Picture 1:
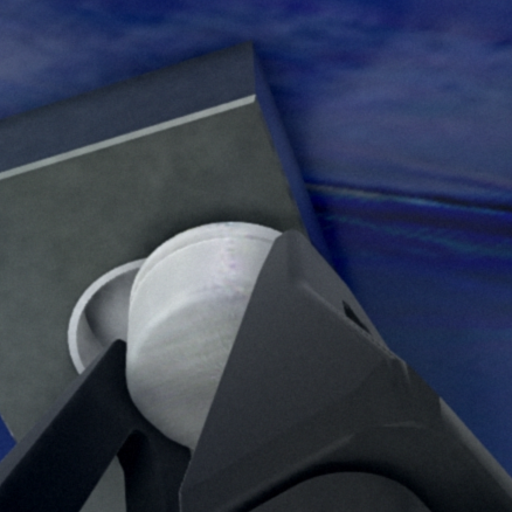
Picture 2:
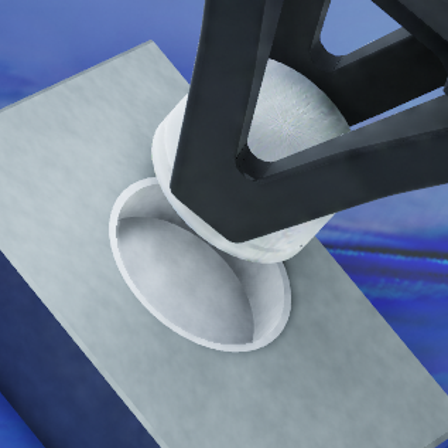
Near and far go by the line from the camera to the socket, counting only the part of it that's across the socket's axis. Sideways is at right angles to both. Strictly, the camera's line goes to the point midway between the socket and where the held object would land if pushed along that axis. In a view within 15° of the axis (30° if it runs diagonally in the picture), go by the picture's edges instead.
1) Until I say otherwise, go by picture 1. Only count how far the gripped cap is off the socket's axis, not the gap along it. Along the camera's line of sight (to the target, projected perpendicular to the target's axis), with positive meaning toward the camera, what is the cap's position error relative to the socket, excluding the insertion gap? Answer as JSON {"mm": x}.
{"mm": 11.7}

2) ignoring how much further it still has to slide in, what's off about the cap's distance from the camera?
it's too close

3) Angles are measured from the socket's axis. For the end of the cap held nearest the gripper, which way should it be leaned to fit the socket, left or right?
left

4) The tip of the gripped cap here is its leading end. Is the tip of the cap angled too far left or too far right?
Too far left

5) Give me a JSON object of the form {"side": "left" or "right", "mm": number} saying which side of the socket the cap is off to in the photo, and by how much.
{"side": "right", "mm": 9.0}

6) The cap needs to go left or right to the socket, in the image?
Left

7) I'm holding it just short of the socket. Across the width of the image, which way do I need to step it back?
To the left.
